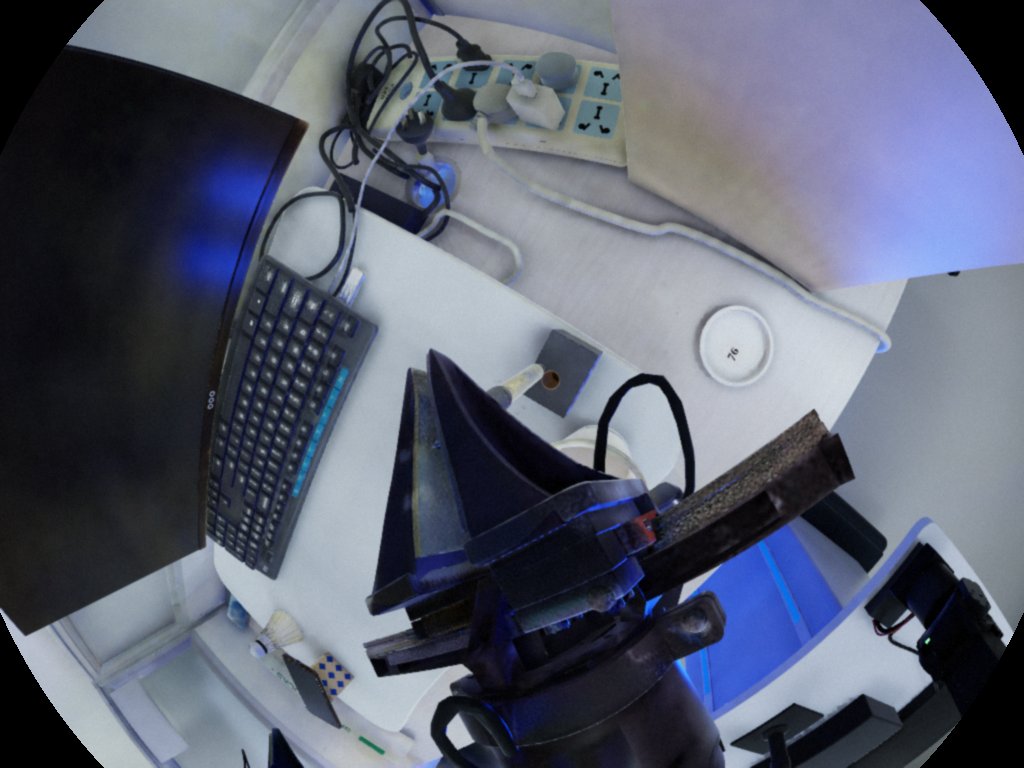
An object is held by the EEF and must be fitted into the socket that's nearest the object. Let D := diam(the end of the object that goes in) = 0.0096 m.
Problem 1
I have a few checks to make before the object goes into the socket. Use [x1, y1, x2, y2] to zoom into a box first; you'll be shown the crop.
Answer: [490, 320, 590, 420]
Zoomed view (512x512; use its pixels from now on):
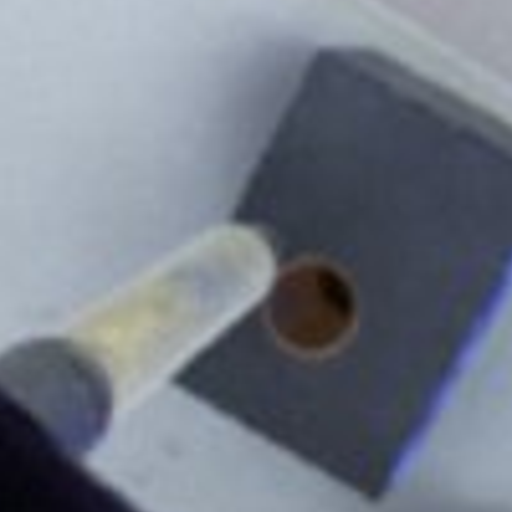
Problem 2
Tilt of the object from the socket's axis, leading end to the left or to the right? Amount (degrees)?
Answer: Left, 1 deg
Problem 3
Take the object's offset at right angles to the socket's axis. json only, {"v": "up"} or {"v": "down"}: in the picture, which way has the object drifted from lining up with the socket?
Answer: {"v": "up"}
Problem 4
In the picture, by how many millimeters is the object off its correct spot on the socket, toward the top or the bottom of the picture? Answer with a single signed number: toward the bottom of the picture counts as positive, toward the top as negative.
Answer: -7.7 mm
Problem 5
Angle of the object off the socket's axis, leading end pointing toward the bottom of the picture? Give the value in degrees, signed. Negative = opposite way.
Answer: -3
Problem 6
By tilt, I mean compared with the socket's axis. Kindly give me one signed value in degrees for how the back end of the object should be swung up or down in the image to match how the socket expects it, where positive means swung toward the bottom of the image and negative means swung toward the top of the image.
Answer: -3°
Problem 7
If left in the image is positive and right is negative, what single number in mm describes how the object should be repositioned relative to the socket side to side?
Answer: -5.1 mm
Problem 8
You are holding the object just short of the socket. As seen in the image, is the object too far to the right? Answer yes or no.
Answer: No
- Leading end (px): [254, 250]
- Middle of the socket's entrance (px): [310, 307]
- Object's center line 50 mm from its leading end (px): [143, 332]
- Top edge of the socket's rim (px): [311, 262]
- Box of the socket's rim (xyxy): [267, 262, 354, 351]
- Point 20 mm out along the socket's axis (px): [274, 329]
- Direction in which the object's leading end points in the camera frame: [0.28, -0.19, 0.94]
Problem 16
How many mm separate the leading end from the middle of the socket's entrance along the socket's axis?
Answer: Hard to tell when looking along the axis: probably 3 to 29 mm. A look from the side would settle it.
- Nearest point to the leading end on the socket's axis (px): [296, 316]
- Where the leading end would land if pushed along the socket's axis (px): [270, 243]
